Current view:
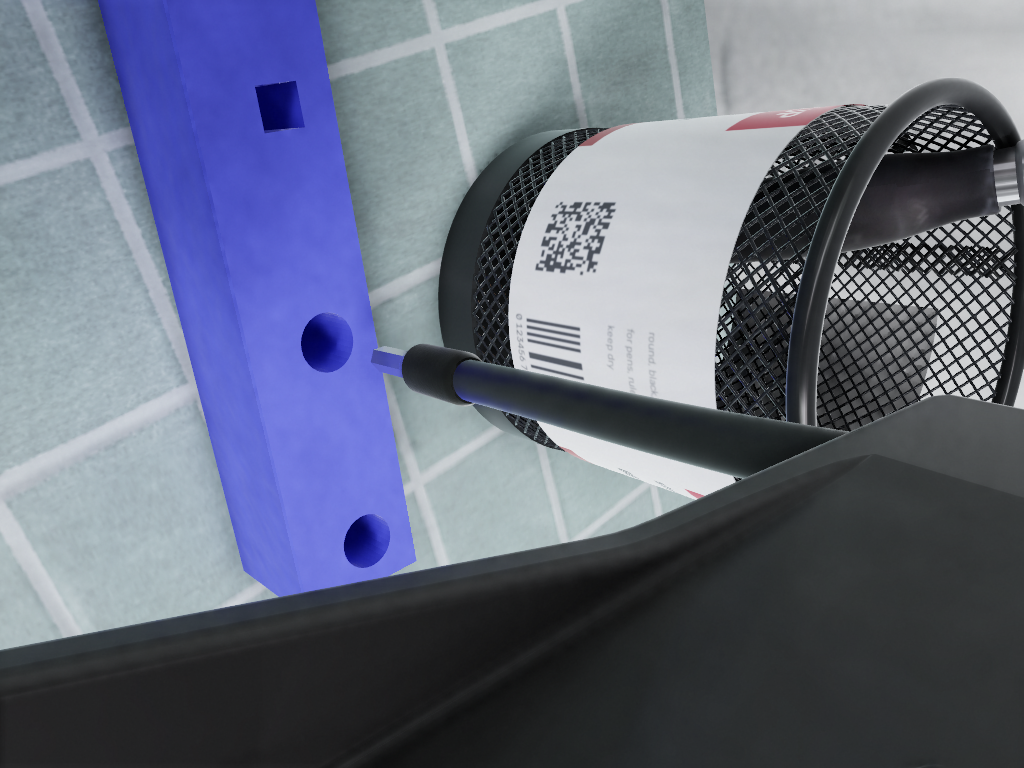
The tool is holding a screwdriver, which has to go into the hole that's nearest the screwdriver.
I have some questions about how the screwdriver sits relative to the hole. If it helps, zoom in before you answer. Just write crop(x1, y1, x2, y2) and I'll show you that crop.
crop(250, 170, 510, 430)
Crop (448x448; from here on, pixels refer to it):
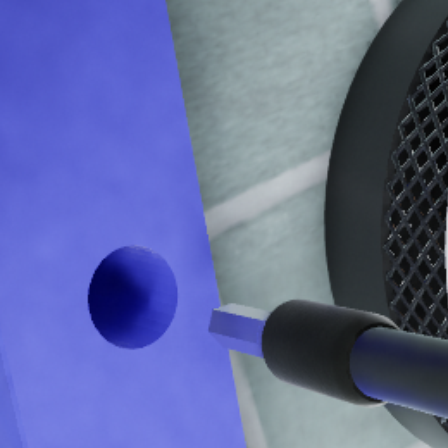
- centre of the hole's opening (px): (133, 297)
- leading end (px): (224, 324)
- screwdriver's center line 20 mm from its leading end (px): (317, 344)
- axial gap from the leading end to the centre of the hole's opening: 9.4 mm
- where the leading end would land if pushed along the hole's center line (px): (174, 310)
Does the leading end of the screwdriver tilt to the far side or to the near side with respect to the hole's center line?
far side
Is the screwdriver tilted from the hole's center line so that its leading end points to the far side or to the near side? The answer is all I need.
far side
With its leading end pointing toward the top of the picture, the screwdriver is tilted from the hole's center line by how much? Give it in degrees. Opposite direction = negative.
-1
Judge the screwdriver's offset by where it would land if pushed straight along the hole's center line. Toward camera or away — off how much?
5.1 mm away from the camera.
